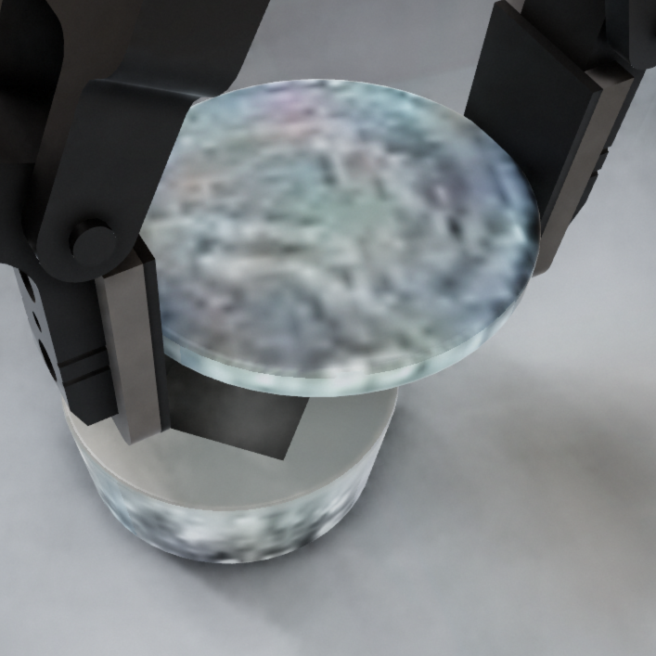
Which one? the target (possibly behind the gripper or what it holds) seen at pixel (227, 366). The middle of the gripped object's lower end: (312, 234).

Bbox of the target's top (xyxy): [58, 246, 399, 511]
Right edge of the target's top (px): (401, 368)
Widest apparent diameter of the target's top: 341 px
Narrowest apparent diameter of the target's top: 264 px
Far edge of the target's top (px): (233, 245)
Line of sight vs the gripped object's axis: 50 deg
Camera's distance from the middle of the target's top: 16.2 cm
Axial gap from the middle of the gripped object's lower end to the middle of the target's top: 27.2 mm
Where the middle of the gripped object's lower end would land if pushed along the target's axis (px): (302, 356)
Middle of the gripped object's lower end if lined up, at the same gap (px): (224, 246)
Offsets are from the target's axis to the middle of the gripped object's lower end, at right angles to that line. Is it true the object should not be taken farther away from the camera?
Yes
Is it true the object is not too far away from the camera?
No
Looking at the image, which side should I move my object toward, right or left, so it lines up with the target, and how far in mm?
Left, 13.3 mm
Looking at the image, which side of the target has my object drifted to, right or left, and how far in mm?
Right, 13.3 mm
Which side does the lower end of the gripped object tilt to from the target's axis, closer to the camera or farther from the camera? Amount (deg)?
1 deg closer
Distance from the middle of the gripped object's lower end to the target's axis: 13.5 mm
